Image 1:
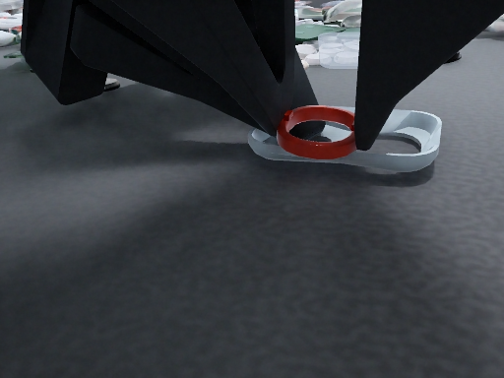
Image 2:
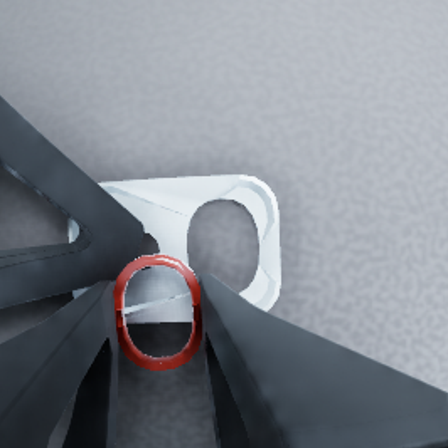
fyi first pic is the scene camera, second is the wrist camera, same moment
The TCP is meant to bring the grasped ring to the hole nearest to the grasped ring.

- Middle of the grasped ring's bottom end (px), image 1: (319, 137)
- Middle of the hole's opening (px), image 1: (344, 128)
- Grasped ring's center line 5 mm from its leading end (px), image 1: (321, 119)
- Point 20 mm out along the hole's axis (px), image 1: (346, 59)
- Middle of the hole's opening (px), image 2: (172, 250)
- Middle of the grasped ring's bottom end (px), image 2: (158, 311)
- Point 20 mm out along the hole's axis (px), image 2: (162, 253)
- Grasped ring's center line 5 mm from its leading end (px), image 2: (157, 315)
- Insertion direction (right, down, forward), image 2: [0.08, -0.09, 0.99]
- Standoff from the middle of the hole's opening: 3 mm
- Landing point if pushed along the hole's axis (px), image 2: (159, 309)
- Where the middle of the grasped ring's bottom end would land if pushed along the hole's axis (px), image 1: (319, 145)
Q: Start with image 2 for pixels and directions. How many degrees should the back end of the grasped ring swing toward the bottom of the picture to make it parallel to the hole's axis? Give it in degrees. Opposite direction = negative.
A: -1
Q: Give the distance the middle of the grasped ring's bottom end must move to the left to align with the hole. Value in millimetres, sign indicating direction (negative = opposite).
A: -3
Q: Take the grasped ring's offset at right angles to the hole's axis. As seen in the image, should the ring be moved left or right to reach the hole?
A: Right
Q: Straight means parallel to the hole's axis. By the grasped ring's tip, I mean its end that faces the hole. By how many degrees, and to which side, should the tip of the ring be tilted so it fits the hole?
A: 5° to the right
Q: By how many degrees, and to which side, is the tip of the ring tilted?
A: 5° to the left
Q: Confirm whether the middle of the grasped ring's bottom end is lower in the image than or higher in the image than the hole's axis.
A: Lower
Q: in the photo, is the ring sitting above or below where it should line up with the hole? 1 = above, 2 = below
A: 2
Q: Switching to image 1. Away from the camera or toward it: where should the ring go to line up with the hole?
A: Away from it
